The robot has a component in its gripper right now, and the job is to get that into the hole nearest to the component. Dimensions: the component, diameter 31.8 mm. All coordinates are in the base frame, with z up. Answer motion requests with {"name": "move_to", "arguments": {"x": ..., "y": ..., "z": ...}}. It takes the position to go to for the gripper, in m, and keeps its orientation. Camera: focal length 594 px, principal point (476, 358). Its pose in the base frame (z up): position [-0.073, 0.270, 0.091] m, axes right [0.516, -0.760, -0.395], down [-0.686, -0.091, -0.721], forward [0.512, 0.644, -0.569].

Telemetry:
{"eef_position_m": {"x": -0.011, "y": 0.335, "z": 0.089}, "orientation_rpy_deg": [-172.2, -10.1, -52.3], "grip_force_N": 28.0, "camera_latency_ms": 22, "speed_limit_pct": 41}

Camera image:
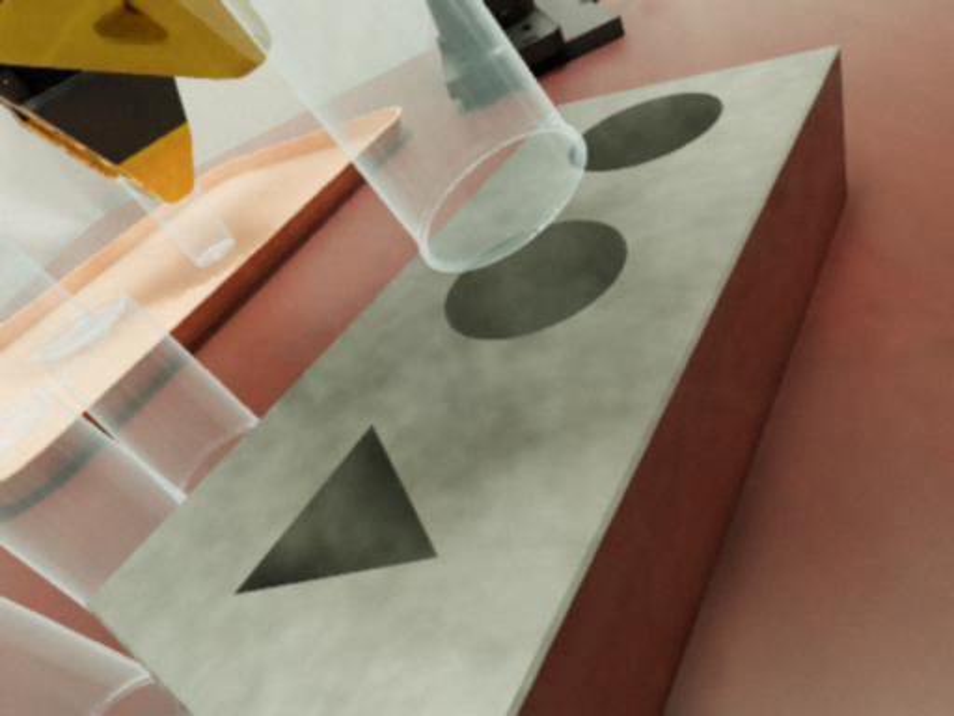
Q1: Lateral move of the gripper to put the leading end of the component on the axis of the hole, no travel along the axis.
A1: {"name": "move_to", "arguments": {"x": -0.011, "y": 0.335, "z": 0.089}}
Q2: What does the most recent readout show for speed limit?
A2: 41%
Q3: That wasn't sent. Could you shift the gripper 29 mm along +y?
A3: {"name": "move_to", "arguments": {"x": -0.011, "y": 0.364, "z": 0.089}}
